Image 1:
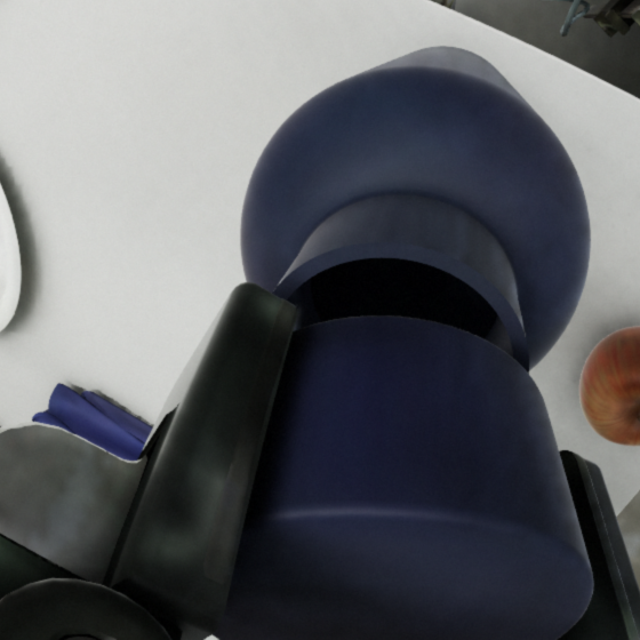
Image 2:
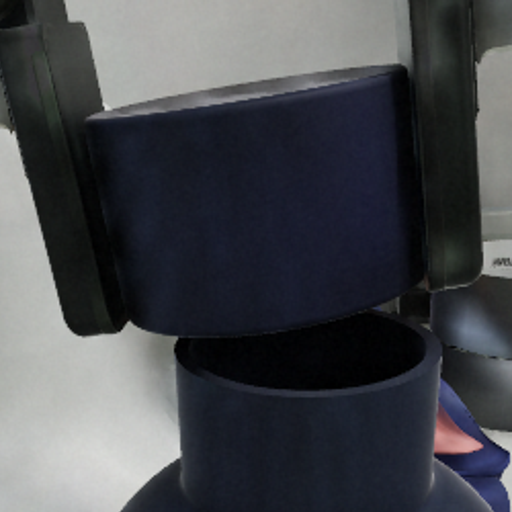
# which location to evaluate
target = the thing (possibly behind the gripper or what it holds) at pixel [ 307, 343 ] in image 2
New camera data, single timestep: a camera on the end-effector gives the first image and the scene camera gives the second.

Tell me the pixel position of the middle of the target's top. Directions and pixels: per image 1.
[389, 371]

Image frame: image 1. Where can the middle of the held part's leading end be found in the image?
[384, 442]

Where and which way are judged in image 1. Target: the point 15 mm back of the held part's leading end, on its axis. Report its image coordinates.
[382, 537]

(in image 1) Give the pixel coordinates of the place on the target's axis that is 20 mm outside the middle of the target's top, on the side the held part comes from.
[367, 477]

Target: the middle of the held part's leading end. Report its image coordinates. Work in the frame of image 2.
[277, 290]

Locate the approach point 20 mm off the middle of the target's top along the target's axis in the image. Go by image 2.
[309, 193]

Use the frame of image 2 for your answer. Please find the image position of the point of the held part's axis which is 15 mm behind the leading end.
[260, 180]

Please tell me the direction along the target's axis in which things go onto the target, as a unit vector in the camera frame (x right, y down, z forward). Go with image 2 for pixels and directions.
[0.00, 0.88, 0.48]

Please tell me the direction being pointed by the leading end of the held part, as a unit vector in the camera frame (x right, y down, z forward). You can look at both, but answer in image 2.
[0.15, 0.89, 0.44]

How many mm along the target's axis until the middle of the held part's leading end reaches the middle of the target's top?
5.5 mm

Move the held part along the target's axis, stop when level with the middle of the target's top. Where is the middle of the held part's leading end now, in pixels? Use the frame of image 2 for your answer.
[277, 328]

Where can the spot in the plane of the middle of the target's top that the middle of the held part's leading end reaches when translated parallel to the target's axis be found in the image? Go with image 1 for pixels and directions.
[388, 417]

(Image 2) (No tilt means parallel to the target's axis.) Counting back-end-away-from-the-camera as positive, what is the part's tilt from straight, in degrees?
2 degrees

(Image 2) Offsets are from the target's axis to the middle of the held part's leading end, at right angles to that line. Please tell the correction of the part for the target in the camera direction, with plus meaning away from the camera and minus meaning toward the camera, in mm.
-6.5 mm

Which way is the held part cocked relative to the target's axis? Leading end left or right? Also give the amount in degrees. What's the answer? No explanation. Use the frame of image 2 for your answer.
8 deg right

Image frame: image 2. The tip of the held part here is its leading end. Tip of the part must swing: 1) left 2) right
1

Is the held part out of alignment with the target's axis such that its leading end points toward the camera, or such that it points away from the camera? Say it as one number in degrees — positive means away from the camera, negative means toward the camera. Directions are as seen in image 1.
-6

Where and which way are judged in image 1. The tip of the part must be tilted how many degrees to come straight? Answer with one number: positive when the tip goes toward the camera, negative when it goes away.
-6°
